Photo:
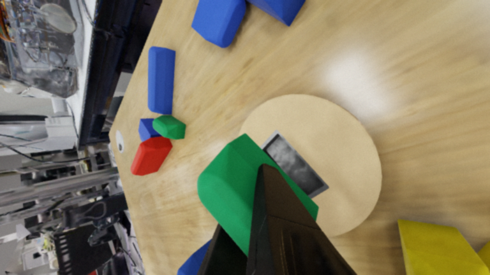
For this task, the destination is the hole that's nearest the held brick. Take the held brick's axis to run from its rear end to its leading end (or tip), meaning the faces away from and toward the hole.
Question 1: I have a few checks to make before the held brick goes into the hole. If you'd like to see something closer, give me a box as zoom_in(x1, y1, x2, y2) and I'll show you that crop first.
zoom_in(200, 65, 410, 275)
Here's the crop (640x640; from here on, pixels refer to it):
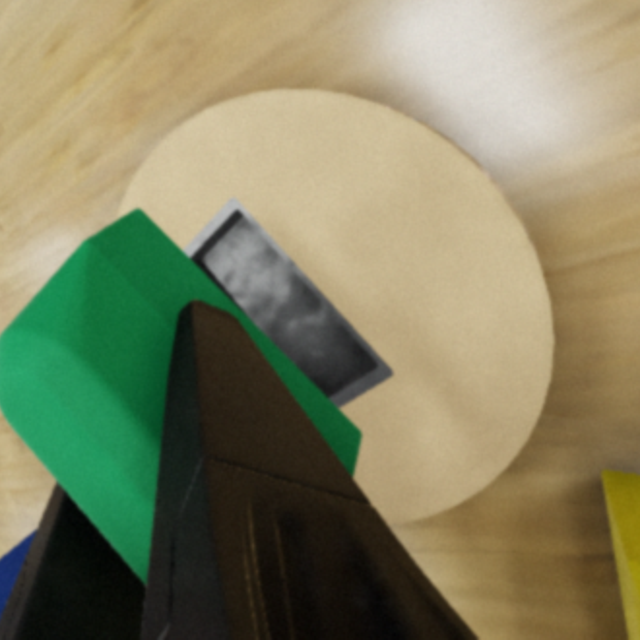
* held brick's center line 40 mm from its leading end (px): (97, 490)
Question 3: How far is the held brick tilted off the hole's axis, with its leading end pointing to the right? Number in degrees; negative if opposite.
-5.3
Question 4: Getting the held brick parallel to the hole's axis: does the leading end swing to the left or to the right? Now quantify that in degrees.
right, 5.3°
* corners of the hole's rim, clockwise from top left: (237, 207), (379, 366), (301, 415), (181, 266)
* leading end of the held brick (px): (201, 349)
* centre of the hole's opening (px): (268, 310)
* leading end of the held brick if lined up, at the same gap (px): (166, 380)
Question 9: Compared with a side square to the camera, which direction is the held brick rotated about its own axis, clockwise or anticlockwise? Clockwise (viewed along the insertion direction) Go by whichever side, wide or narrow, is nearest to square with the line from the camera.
clockwise
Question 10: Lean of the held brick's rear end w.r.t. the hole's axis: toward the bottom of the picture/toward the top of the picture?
down
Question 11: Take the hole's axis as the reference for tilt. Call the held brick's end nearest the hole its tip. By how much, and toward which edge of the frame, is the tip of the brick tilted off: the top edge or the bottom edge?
12.9° toward the top edge
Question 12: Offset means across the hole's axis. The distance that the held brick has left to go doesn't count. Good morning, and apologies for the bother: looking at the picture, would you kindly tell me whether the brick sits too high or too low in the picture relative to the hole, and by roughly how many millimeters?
Too high, by 10.4 mm
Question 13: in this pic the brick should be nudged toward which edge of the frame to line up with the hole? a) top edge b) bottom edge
b
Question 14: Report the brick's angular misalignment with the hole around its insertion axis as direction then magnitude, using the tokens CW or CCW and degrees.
CW 2.0
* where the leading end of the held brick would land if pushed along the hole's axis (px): (297, 285)
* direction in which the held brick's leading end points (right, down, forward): [0.52, -0.35, 0.78]
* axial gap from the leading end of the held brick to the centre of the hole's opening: 0.0625 m
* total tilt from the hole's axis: 14.0°
